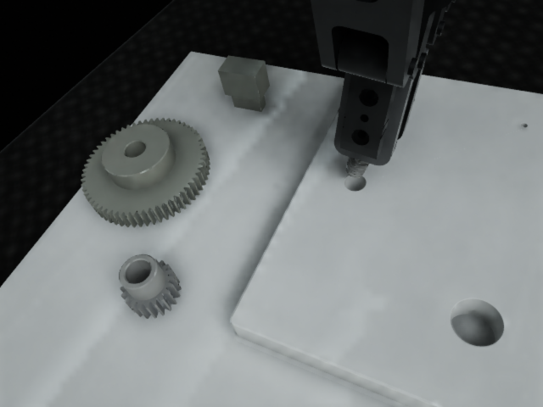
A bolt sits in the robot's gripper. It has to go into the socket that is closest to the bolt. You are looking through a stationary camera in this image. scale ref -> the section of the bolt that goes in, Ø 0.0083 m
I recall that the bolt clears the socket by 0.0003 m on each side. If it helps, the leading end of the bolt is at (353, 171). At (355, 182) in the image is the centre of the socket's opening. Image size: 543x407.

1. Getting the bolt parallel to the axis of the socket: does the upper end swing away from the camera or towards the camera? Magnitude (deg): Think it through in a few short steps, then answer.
Bottom at (353, 171)
10 mm back along its center line: (362, 154)
If it were straight, that would be at (353, 155)
The difference has a component of 2.1 px away from the camera
At about 1.85 px/mm, that's 2.1 / 1.85 = 1.1 mm
Its upper end leans asin(1.1 / 10) = 6° that way, so its bottom points towards the camera
=> towards, 6 degrees
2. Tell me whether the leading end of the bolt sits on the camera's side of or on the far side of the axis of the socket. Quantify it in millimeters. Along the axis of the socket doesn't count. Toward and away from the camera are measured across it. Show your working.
Bottom at (353, 171), socket at (355, 182)
Gap along the axis ≈ 4.4 mm
Pushed straight in, it lands at (353, 177)
Its miss has a component of 4.6 px away from the camera
Scale that way ≈ 1.83 px/mm
Offset = 4.6 / 1.83 = 2.5 mm
=> far side, 2.5 mm
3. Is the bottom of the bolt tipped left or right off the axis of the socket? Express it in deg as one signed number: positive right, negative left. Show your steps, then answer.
Bottom at (353, 171)
10 mm back along its center line: (362, 154)
If it were straight, that would be at (353, 155)
The difference has a component of 9.4 px right
At about 2.5 px/mm, that's 9.4 / 2.5 = 3.8 mm
Its upper end leans asin(3.8 / 10) = 22° that way, so its bottom points left
=> -22
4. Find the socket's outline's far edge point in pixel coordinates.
(354, 174)
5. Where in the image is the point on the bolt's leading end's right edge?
(363, 173)
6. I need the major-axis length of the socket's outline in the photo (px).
21 px
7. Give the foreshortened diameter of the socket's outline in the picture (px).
16 px
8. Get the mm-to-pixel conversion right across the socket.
2.4
